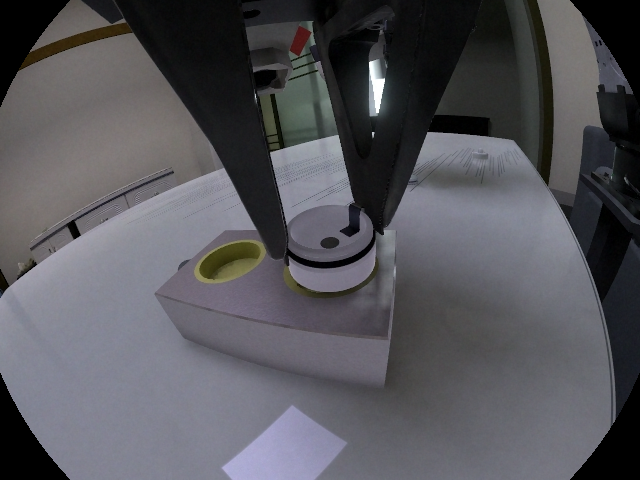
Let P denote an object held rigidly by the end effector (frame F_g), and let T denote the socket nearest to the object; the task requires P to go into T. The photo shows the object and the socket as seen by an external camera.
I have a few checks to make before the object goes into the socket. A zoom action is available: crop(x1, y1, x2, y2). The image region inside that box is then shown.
crop(250, 200, 400, 350)
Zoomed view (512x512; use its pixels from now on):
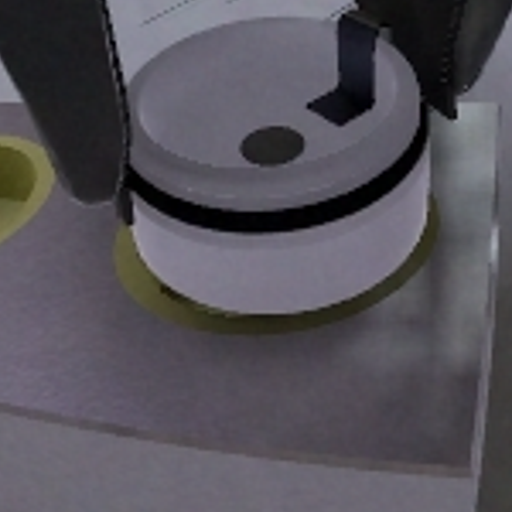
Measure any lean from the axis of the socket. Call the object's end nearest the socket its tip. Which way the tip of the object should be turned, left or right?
It should be turned to the right.
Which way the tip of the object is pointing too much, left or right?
It points too much to the left.
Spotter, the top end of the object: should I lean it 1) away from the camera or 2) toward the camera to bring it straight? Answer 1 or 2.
1
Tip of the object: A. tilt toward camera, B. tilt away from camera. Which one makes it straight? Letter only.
A
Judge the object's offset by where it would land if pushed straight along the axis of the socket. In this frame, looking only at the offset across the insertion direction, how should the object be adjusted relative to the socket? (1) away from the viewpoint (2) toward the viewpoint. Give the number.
1
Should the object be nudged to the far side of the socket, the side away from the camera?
Yes
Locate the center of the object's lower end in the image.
[279, 206]
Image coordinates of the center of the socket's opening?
[274, 222]
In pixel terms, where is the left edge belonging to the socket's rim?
[136, 243]
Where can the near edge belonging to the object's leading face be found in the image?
[295, 316]
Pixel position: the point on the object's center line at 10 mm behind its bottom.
[269, 117]
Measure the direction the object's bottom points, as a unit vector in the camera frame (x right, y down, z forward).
[0.11, 0.80, 0.59]
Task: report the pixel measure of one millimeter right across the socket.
10.0
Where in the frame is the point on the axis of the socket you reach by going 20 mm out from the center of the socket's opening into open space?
[245, 37]
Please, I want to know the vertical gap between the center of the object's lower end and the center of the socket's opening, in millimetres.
5.0 mm
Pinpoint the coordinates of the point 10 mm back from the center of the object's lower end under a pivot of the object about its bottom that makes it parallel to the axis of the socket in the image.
[264, 109]
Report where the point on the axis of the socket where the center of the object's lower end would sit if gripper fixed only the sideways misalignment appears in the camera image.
[267, 180]
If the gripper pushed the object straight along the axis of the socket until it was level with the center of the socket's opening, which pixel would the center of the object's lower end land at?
[285, 249]
